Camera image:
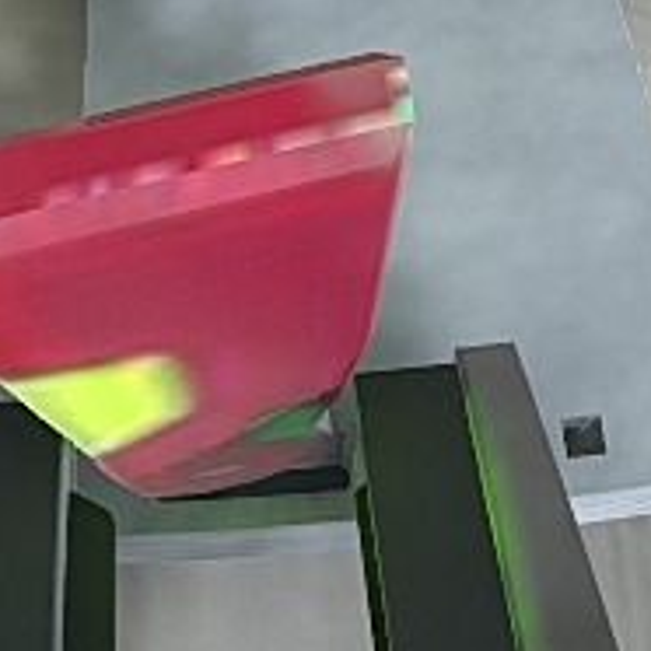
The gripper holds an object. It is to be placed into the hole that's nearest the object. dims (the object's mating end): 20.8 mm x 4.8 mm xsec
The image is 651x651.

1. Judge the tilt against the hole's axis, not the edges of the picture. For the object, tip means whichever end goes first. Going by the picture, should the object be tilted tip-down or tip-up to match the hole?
tip-down
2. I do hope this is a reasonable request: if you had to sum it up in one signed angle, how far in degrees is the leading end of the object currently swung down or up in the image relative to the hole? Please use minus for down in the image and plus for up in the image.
+3°
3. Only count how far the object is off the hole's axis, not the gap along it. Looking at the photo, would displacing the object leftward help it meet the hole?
No
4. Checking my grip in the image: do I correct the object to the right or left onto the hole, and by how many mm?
Right, 2.1 mm
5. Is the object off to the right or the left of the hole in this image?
The left
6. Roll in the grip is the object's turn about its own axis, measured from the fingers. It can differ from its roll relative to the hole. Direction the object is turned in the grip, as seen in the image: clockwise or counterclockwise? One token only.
counterclockwise
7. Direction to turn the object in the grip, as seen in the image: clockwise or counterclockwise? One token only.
clockwise
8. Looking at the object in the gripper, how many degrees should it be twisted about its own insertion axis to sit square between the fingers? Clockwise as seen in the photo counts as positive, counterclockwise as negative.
10°
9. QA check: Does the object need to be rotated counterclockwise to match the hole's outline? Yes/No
No
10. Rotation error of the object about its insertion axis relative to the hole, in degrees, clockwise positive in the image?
-11
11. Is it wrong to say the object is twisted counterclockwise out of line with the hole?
No
